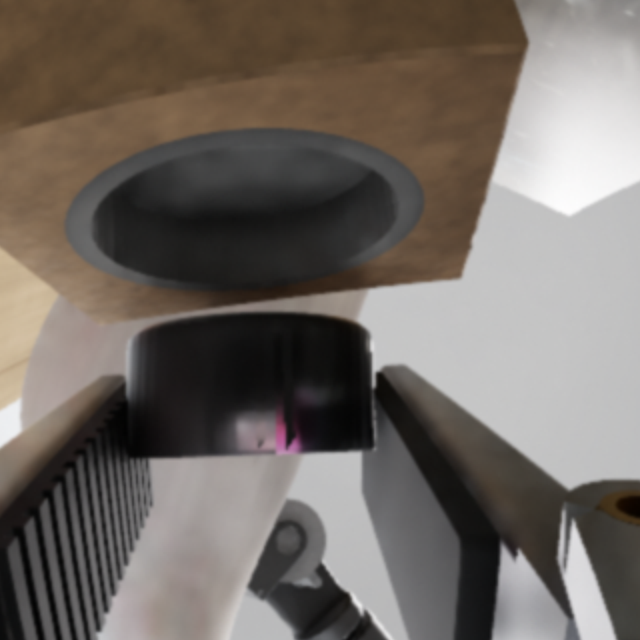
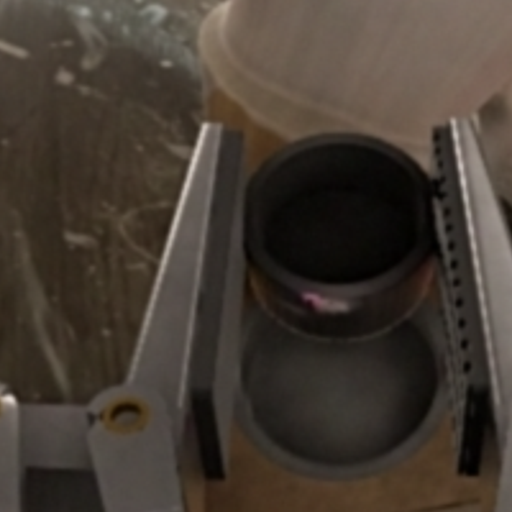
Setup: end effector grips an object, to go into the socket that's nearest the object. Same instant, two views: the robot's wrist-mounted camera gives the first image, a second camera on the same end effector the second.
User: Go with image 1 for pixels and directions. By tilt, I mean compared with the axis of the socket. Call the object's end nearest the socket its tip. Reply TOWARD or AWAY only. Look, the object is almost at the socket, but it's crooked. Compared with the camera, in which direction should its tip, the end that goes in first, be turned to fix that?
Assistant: AWAY
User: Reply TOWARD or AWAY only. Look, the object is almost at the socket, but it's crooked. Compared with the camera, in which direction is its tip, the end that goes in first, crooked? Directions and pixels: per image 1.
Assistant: TOWARD
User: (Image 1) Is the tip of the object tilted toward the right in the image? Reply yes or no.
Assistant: yes
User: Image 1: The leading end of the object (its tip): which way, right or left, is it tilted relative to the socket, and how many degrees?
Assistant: Right, 3°
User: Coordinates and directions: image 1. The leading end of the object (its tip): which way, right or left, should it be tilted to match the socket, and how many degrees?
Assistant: Left, 3°
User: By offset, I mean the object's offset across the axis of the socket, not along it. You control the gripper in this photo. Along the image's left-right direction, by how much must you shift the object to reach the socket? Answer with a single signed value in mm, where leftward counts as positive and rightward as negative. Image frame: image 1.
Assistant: -0.7 mm
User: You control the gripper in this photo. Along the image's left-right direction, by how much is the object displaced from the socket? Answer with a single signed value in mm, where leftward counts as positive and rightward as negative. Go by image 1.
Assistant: +0.7 mm
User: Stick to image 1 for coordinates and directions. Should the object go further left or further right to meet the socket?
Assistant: right
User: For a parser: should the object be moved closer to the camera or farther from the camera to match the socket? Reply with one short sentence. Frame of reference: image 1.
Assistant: It should be moved closer to the camera.
